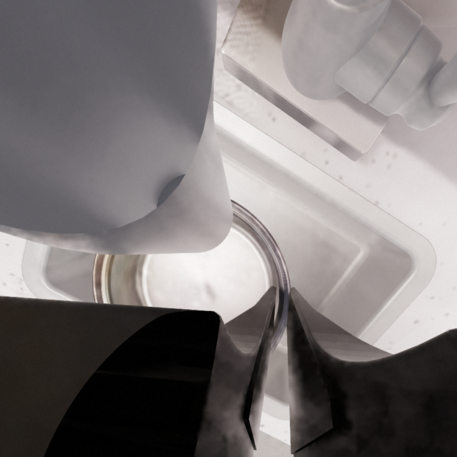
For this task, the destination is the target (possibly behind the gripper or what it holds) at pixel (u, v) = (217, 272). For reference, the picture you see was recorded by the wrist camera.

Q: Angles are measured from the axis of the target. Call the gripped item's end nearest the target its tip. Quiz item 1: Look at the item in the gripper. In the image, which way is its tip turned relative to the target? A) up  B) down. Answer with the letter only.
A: B
